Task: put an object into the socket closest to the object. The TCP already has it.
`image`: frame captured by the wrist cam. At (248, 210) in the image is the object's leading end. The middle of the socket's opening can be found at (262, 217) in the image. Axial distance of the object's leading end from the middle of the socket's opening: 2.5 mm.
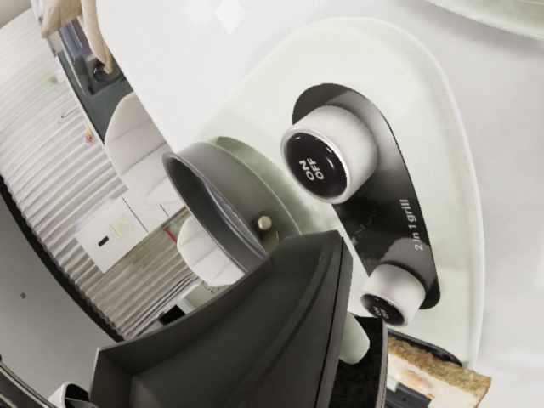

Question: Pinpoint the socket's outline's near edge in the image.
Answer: (300, 190)
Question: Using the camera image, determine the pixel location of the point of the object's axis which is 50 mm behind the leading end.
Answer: (205, 247)
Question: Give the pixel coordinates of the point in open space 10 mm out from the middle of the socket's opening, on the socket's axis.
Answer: (254, 225)
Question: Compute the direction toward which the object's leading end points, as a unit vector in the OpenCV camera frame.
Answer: [0.69, -0.61, 0.38]
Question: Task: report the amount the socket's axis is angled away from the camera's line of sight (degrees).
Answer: 71°
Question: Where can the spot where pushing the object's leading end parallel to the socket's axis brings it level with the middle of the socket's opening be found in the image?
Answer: (250, 208)
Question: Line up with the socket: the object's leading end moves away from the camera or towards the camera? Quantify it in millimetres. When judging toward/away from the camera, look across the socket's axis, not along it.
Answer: Unclear from this view: somewhere between 12.0 mm towards and 1.0 mm towards. I'd look again from closer, or from another side.
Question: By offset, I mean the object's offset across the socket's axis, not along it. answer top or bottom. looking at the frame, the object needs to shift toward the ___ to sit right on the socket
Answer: bottom
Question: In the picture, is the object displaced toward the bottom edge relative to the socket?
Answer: No
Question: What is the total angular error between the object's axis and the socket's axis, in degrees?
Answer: 1°
